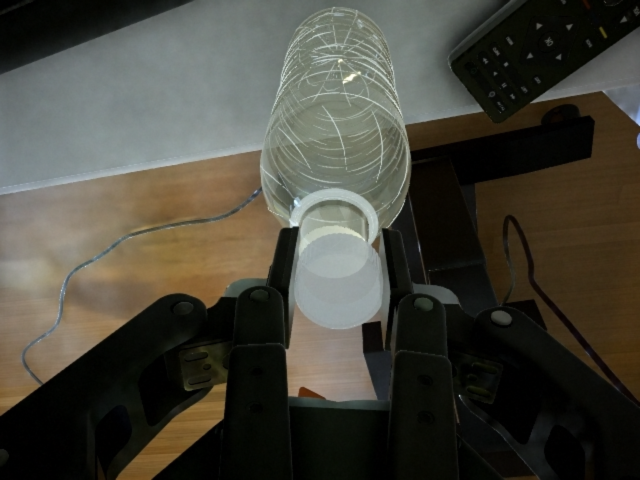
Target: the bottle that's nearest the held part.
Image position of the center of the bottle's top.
(333,253)
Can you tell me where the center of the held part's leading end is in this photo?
(339,272)
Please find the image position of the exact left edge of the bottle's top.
(297,252)
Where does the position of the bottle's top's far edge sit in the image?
(332,278)
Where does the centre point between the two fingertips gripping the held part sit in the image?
(339,251)
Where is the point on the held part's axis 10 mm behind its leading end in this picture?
(339,287)
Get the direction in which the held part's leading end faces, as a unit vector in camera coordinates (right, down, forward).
[0.04, -0.42, 0.91]
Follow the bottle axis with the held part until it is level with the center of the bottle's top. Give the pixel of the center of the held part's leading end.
(339,262)
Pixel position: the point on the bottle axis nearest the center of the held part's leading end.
(333,262)
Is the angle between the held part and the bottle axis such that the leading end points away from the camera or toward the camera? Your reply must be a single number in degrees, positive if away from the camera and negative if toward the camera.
+15.4
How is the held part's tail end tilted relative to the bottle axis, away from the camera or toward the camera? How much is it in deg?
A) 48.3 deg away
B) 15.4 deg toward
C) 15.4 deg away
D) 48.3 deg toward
B
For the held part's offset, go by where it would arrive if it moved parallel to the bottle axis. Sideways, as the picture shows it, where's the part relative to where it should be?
Too far right
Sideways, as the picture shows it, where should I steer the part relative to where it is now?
Further left
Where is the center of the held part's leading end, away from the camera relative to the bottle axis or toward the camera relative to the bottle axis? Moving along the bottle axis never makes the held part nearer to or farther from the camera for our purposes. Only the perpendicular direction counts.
Away
